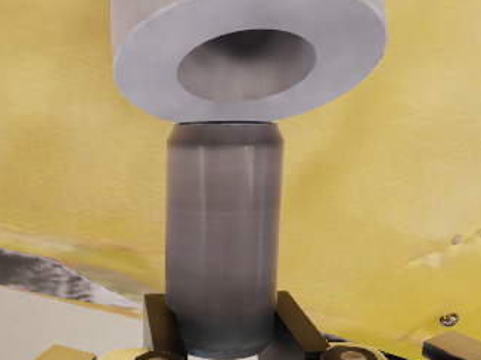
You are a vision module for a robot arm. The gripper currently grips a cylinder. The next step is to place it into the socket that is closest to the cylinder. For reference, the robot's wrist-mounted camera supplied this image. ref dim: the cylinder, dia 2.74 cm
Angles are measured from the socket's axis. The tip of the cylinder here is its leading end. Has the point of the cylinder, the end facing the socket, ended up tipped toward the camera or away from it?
Toward the camera
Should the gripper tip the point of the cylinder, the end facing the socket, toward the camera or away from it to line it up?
Away from it
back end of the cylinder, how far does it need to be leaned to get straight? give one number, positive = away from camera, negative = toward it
-28.2°
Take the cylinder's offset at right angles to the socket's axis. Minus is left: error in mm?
-6 mm
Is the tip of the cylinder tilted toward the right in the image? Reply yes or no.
yes
